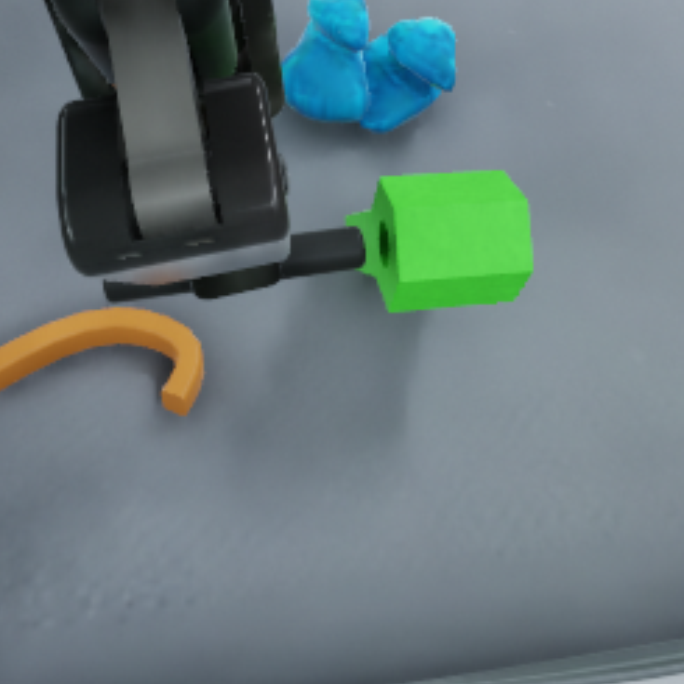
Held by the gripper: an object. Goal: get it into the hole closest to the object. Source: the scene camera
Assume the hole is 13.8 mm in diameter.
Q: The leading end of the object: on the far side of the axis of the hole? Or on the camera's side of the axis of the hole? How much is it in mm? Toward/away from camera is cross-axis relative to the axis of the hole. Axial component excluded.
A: Unclear from this view: probably between 16.0 mm to the camera's side and 0.0 mm. A closer look or another angle would help.

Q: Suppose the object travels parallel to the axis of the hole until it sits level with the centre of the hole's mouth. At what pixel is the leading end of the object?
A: [387, 244]

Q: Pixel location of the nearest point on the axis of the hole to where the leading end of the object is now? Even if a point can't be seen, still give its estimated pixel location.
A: [359, 245]

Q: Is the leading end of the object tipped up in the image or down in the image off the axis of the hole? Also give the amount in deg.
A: up, 4°

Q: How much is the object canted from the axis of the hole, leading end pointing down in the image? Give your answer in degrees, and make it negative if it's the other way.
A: -4

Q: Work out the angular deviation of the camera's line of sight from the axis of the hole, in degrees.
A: 78°

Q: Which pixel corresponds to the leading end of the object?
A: [362, 246]

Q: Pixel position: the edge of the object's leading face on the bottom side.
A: [365, 267]

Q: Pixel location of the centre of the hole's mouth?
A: [383, 244]

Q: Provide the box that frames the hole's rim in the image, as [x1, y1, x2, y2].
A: [378, 219, 389, 268]
